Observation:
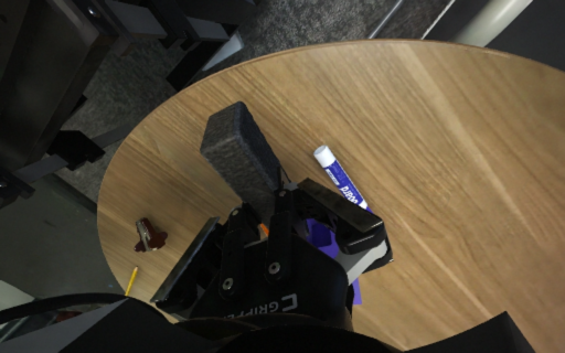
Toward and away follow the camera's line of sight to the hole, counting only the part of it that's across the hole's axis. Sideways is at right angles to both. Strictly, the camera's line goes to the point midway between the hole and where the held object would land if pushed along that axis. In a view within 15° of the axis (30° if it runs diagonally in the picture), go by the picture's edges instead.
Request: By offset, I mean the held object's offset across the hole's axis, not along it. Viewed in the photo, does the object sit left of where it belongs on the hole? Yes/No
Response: Yes

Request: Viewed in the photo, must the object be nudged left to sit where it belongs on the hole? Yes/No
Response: No

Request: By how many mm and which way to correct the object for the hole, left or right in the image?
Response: 16 mm right

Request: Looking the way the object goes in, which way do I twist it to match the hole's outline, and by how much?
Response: Clockwise, 10°
